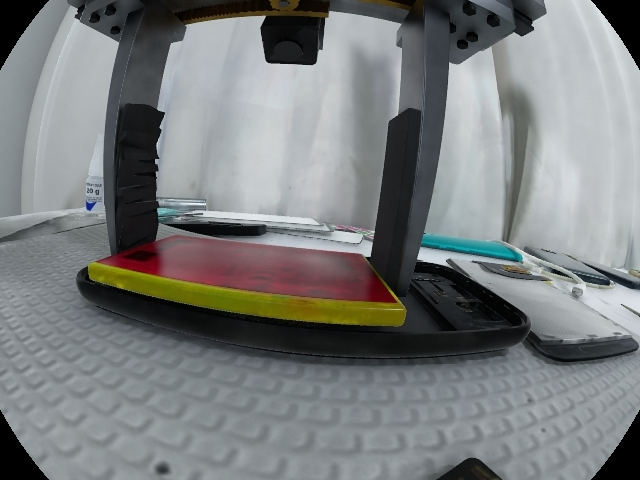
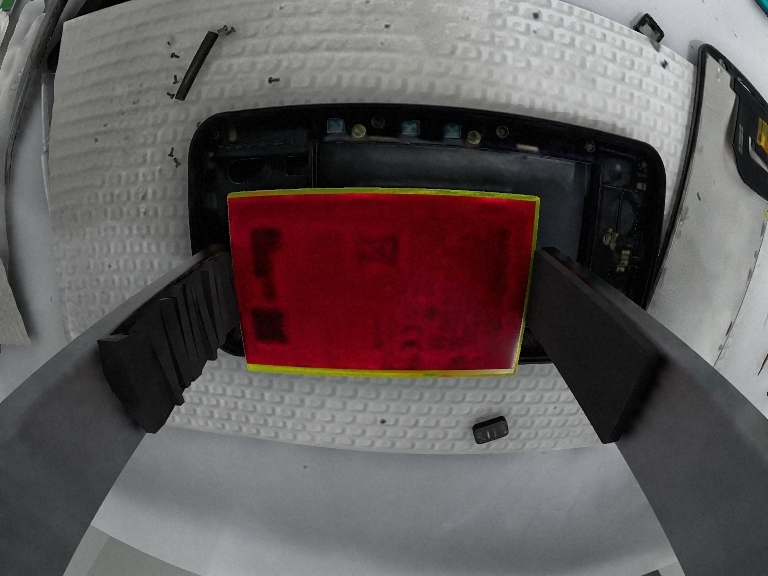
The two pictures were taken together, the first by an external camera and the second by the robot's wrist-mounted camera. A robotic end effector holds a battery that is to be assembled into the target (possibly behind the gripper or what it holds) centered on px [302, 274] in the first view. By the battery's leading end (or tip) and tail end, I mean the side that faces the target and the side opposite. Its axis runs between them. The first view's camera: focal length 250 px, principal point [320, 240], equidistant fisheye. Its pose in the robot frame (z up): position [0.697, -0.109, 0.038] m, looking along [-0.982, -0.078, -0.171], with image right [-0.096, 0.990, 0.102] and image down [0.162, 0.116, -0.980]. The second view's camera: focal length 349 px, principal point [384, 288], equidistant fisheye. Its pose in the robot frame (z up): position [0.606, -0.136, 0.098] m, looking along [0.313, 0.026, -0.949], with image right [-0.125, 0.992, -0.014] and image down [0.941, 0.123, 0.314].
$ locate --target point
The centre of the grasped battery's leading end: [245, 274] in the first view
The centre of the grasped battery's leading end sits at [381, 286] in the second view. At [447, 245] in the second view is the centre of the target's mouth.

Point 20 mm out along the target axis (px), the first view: [308, 212]
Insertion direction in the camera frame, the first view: [-0.10, 0.98, 0.17]
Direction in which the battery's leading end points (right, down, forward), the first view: [-0.10, 0.98, 0.17]
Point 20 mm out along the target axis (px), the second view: [463, 265]
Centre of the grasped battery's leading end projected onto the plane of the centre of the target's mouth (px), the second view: [381, 284]
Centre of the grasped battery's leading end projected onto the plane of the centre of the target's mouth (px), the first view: [245, 279]
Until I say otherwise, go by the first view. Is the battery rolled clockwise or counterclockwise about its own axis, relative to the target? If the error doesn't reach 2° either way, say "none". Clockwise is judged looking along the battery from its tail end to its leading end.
none
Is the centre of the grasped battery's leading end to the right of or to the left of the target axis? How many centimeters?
Left, 1.76 cm
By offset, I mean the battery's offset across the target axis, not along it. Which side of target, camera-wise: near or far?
Near.
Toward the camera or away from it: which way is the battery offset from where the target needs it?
Toward
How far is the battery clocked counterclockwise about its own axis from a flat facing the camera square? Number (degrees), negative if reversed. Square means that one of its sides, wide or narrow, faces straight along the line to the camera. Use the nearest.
-15
